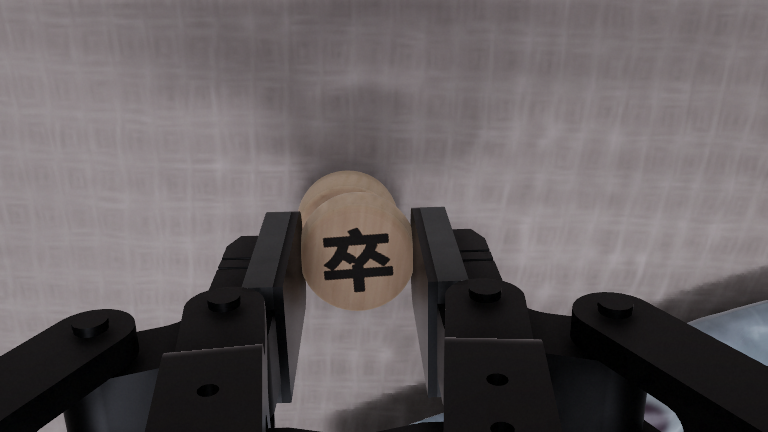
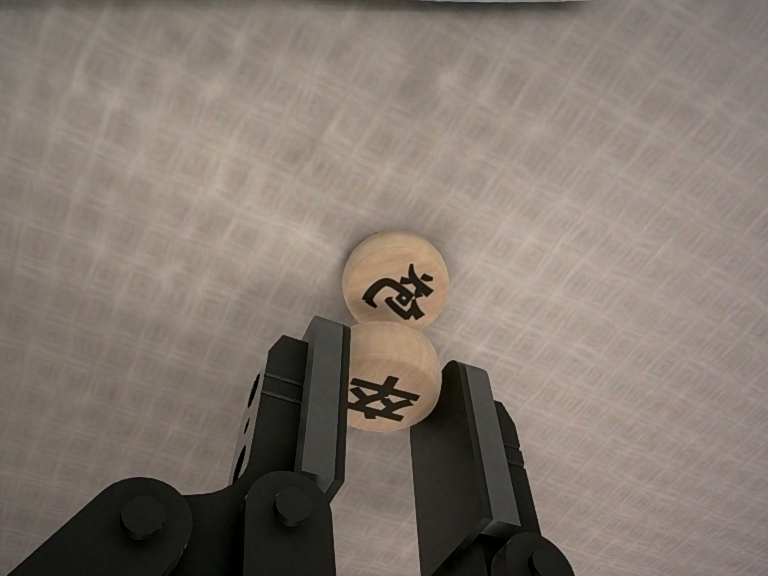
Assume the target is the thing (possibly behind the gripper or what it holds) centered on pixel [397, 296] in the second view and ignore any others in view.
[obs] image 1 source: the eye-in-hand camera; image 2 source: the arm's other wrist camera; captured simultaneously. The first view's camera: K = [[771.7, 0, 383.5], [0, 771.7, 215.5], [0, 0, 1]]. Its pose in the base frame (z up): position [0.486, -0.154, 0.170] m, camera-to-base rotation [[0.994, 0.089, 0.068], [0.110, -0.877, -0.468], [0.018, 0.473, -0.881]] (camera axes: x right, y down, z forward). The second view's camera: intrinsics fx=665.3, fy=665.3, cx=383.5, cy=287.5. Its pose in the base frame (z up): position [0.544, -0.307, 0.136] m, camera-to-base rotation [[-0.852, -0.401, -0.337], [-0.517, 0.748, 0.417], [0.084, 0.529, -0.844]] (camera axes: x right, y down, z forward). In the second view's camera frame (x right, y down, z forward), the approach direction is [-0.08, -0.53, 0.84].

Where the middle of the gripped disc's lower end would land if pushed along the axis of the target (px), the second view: (375, 314)
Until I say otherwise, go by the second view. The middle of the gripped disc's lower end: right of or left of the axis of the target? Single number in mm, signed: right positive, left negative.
-6
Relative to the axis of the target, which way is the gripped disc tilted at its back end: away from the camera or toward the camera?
Away
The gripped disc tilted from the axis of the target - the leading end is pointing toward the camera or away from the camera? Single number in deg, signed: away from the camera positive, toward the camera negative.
-8.2
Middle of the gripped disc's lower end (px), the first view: (357, 242)
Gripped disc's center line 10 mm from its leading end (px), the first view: (357, 259)
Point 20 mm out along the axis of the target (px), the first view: (345, 278)
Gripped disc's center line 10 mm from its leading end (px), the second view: (380, 395)
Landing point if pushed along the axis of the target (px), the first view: (358, 207)
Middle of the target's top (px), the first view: (347, 232)
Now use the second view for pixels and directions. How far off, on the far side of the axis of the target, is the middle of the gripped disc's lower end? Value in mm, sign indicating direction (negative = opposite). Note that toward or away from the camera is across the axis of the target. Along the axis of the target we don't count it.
4
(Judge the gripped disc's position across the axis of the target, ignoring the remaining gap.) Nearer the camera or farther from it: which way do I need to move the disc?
Nearer the camera.
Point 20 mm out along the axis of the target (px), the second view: (408, 350)
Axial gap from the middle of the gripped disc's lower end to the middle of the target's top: 16 mm
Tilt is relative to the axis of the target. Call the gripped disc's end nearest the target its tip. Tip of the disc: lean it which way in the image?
Left
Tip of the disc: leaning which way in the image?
Right
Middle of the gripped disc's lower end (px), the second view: (380, 357)
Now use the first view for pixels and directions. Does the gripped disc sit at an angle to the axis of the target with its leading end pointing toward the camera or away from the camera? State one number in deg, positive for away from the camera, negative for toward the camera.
10.2
